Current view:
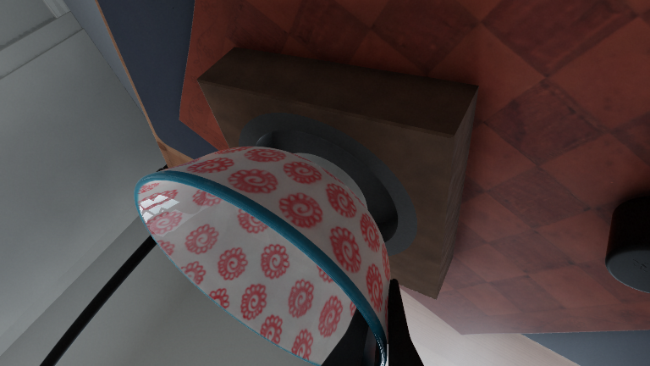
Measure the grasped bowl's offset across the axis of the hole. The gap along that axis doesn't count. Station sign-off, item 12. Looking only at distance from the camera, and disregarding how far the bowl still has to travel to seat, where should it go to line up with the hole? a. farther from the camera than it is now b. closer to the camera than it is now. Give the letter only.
a

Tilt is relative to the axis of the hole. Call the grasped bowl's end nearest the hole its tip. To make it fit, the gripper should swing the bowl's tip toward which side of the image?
Left

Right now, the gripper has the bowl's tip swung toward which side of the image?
Right

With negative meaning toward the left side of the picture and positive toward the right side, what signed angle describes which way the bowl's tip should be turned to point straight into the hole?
-2°

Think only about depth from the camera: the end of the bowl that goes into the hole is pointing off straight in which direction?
Away from the camera
